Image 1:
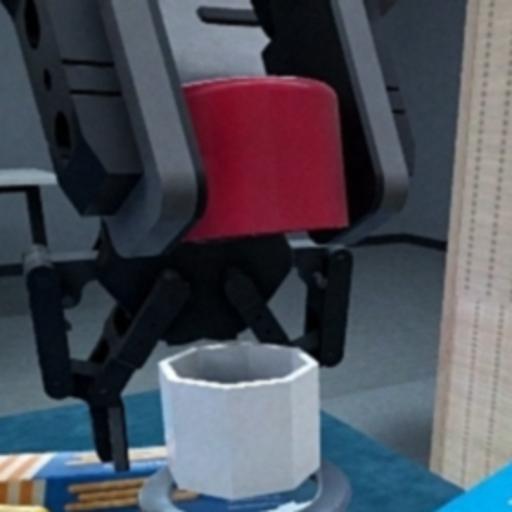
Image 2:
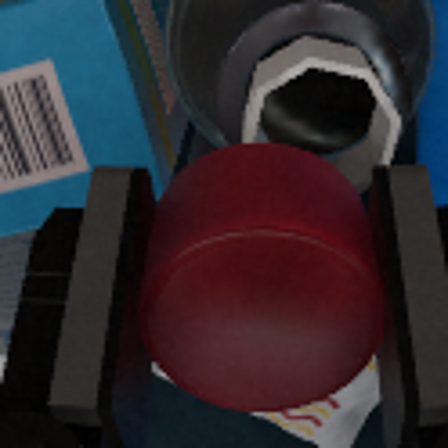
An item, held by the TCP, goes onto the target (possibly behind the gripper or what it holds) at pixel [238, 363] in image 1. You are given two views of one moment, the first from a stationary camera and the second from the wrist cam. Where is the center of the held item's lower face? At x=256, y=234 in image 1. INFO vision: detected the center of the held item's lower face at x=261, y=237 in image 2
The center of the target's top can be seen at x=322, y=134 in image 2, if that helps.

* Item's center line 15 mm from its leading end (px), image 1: x=245, y=134
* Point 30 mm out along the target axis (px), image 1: x=227, y=154
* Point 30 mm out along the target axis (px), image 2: x=338, y=203
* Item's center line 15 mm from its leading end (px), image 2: x=261, y=301
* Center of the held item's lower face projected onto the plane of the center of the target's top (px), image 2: x=260, y=194
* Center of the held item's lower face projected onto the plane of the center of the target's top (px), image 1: x=261, y=340

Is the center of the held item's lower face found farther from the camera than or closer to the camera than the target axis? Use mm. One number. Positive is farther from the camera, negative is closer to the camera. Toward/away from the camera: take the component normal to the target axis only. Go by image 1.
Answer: 13.0

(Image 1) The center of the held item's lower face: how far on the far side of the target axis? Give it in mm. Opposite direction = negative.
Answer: 13.0

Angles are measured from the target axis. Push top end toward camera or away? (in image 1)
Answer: toward

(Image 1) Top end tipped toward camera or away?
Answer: away

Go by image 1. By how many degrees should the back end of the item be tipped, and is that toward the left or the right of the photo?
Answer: 4°, toward the right.

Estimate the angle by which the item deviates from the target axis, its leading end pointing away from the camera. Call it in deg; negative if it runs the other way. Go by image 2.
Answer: -9

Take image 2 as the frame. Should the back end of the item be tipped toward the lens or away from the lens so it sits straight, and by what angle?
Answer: Toward the lens, 9°

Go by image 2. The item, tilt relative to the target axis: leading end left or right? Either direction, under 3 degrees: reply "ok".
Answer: ok
